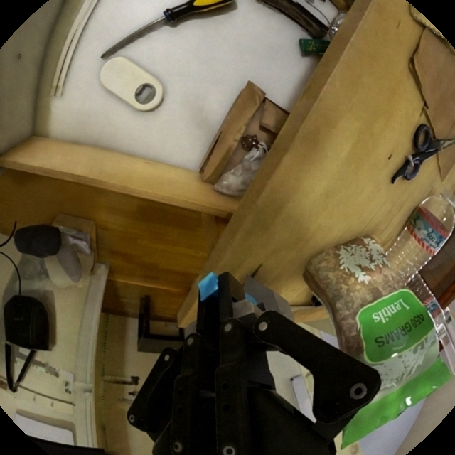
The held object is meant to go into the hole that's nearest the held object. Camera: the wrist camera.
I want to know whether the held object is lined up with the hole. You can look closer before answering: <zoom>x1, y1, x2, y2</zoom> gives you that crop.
<zoom>210, 270, 310, 370</zoom>
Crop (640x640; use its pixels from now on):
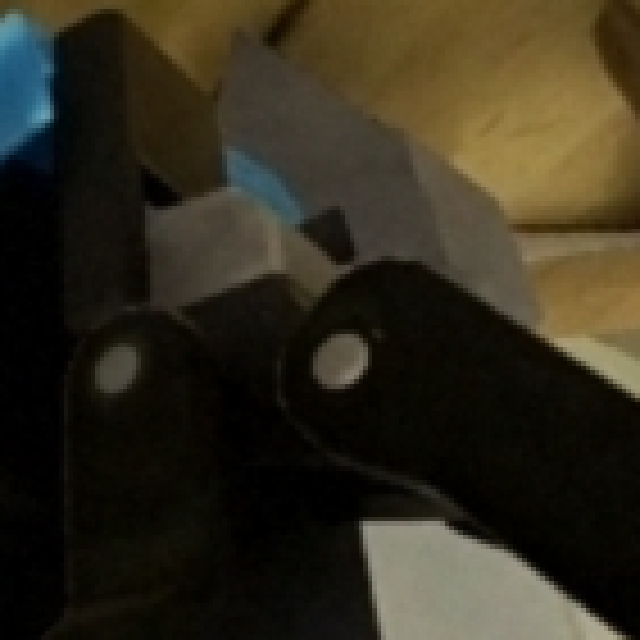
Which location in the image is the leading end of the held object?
(254, 227)
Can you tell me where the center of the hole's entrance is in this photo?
(305, 252)
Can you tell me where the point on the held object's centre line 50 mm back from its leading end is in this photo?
(18, 99)
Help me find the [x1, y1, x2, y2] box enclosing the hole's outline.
[255, 203, 358, 300]
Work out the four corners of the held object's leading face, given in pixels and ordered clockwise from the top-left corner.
(203, 234), (278, 174), (306, 219), (229, 280)
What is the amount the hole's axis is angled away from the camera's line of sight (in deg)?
31°
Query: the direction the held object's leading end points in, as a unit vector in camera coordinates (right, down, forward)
[0.56, 0.54, 0.62]
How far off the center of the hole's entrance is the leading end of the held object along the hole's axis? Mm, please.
10.3 mm
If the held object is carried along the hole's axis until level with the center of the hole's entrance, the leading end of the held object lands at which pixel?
(290, 245)
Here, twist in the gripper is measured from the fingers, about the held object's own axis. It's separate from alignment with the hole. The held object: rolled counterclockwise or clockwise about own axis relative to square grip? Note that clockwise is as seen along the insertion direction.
counterclockwise
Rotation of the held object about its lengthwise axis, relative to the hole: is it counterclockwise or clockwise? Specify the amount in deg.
counterclockwise, 14°
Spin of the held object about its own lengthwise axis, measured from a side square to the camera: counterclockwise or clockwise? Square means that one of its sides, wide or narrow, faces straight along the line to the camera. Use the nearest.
clockwise
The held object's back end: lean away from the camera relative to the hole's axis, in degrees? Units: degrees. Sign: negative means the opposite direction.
-1
